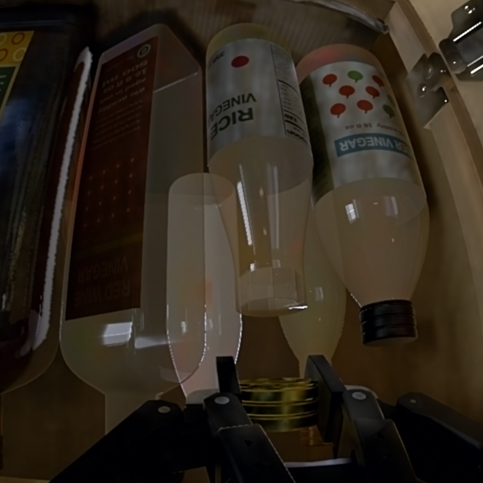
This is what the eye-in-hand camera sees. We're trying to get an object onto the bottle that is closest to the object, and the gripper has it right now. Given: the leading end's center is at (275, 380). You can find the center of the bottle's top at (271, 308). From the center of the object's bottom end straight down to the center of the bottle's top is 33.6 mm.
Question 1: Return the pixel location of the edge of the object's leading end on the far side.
(275, 378)

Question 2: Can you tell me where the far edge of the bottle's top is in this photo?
(272, 316)

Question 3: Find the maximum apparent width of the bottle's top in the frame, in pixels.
71 px

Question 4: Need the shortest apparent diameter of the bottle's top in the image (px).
18 px

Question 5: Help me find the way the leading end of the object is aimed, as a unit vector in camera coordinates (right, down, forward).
[-0.02, -0.99, 0.11]

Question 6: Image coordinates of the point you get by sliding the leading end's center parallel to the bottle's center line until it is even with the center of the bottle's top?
(271, 299)

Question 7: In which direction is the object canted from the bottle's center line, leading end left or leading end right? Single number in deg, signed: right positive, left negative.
1.2

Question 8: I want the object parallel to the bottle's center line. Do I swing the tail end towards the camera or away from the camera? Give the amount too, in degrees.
Towards, 7.9 degrees

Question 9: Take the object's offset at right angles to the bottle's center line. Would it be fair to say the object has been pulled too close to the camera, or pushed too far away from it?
pulled

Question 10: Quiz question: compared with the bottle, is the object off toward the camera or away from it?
Toward it
